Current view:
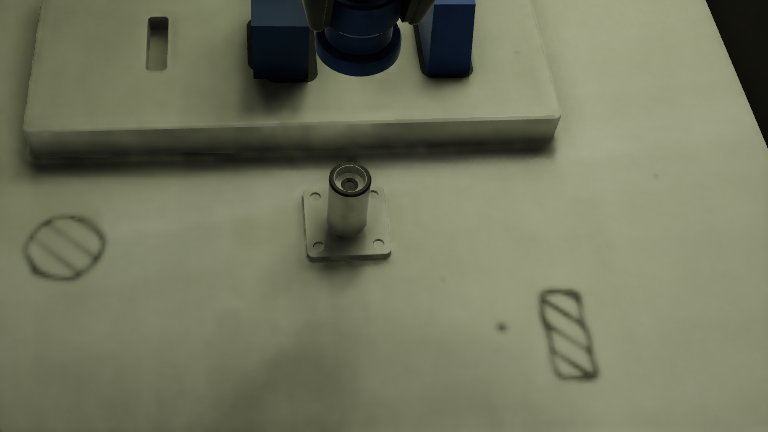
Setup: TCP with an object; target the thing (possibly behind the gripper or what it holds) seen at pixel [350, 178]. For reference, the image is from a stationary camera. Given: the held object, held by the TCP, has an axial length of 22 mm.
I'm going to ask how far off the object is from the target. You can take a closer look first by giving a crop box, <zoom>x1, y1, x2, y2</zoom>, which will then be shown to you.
<zoom>230, 0, 530, 300</zoom>
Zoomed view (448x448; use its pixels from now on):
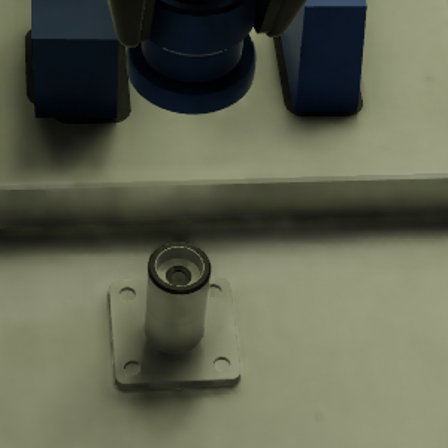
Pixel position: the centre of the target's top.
(179, 266)
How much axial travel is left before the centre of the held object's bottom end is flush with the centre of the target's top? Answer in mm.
31.4 mm
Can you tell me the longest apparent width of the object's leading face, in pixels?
128 px
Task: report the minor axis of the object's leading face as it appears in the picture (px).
91 px
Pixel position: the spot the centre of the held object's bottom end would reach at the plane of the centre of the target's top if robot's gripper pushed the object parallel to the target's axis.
(176, 236)
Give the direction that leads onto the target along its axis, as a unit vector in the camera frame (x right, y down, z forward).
[-0.08, 0.55, 0.83]
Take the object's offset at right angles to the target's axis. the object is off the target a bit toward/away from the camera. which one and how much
away, 4.8 mm
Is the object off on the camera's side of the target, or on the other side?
the other side
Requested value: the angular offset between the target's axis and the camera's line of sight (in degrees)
36.1°
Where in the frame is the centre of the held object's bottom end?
(190, 70)
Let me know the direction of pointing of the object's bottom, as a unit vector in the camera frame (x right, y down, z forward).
[-0.07, 0.56, 0.83]
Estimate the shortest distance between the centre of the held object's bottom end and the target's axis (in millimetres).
4.8 mm
